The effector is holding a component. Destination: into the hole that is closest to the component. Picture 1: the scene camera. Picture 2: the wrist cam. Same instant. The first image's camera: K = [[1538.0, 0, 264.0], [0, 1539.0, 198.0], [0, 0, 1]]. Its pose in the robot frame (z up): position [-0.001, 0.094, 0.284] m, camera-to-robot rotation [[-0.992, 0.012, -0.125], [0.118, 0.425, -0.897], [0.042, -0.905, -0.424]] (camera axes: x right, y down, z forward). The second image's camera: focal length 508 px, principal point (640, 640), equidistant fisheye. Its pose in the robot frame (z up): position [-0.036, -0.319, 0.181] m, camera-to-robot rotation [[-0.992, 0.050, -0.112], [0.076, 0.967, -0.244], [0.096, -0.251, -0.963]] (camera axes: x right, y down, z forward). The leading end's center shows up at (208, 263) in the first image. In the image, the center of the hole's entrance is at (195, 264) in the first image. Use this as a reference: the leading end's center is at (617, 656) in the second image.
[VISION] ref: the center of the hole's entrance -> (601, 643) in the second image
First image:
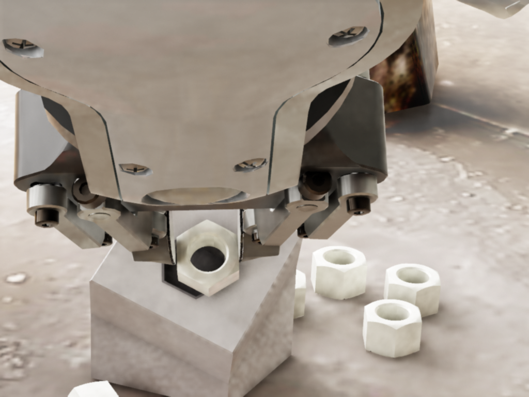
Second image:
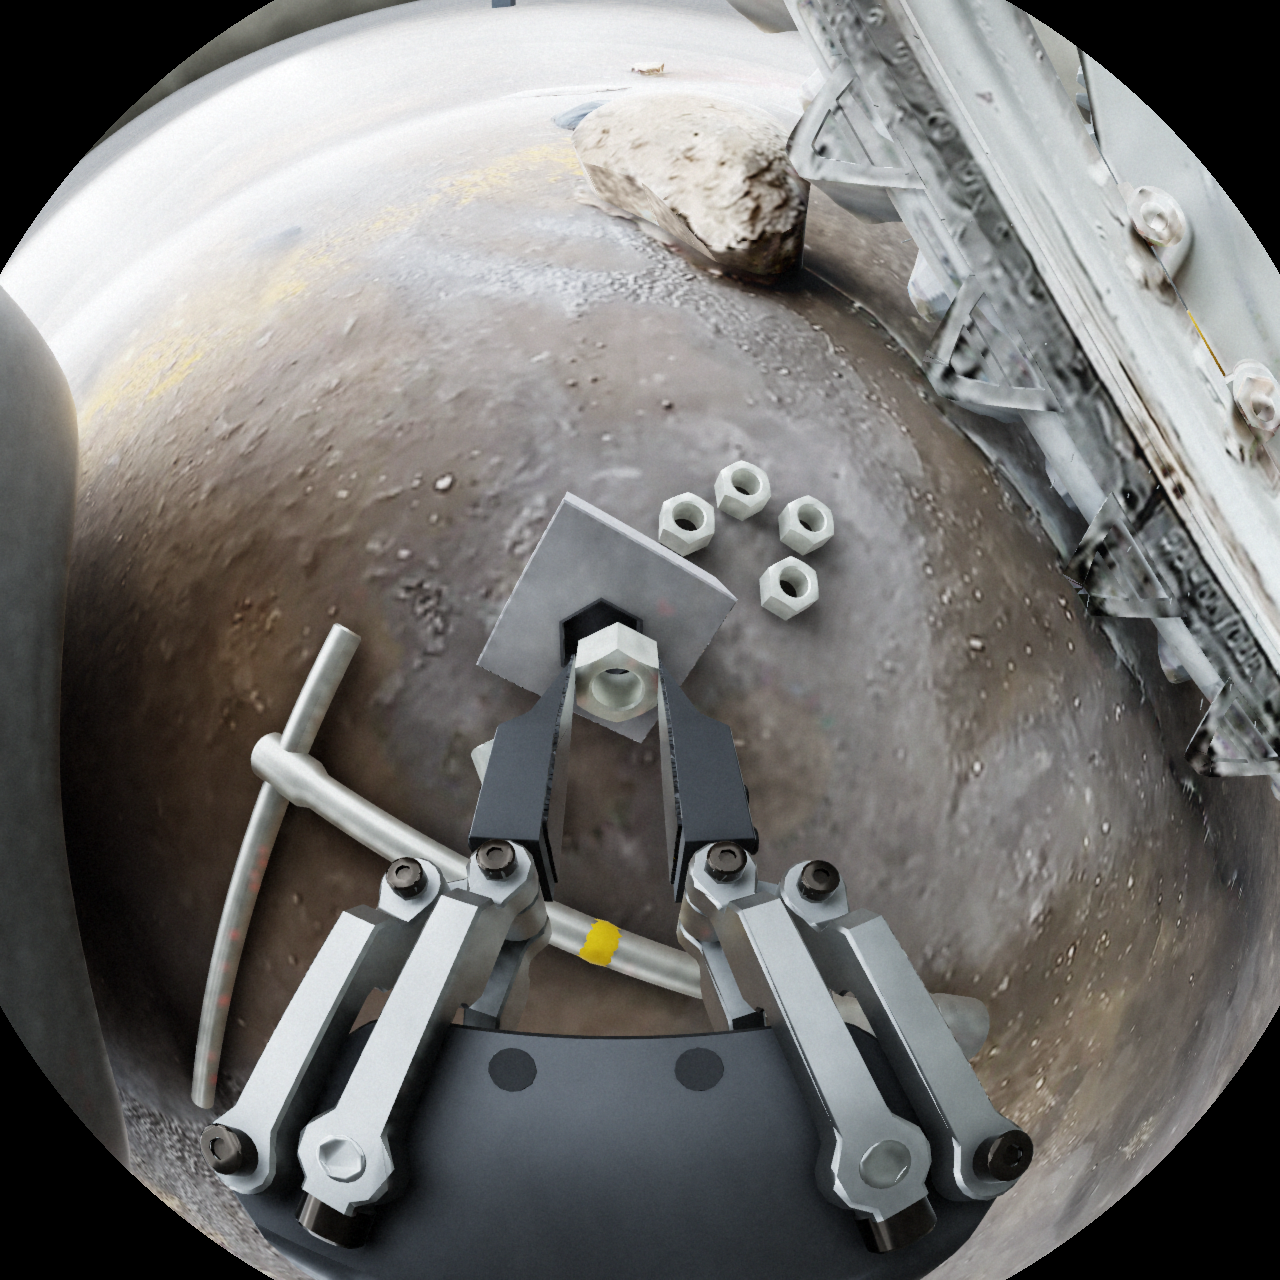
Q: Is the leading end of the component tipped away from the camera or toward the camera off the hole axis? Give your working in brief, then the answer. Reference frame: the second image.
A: If it were straight, the component would be seen about 23° from end-on
It's seen about 35° from end-on
Its back end leans 35 - 23 = 12° away from the camera, so its leading end points toward the camera
Answer: Toward
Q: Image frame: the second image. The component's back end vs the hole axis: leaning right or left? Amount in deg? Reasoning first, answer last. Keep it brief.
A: Leading end at (617, 656)
10 mm back along its center line: (617, 679)
If it were straight, that would be at (619, 672)
The difference has a component of 3.7 px left
At about 4.13 px/mm, that's 3.7 / 4.13 = 0.9 mm
Its back end leans asin(0.9 / 10) = 5° that way, so its leading end points right
Answer: 5° left
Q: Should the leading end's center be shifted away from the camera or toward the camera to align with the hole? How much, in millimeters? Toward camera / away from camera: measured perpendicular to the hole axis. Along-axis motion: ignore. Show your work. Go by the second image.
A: The second image: leading end at (617, 656), hole at (601, 643)
The first image: leading end at (208, 263), hole at (195, 264)
Let g be the gap along the axis, d the offset away from the second image's camera, and s the offset to the right in the second image
s ≈ 3.8 mm
In the second image it looks 3.6 mm out along the axis: 0.36 g + 0.93 d - 0.04 s = 3.6
In the first image it looks 0.5 mm out along the axis: 0.45 g - 0.87 d + 0.19 s = 0.5
Solving: g = 4.2 mm, d = 2.4 mm
Answer: 2.4 mm toward
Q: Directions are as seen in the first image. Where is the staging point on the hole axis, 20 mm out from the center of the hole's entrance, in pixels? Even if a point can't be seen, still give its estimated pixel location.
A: (197, 235)
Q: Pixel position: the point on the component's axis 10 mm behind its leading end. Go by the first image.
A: (207, 256)
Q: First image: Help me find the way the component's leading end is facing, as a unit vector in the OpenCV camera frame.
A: [-0.02, 0.29, 0.96]
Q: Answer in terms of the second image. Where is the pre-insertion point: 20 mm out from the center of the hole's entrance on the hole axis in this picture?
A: (604, 675)
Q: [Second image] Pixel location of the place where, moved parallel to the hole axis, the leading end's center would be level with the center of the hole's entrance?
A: (616, 650)
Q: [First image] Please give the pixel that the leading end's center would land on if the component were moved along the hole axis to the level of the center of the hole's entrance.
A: (207, 269)
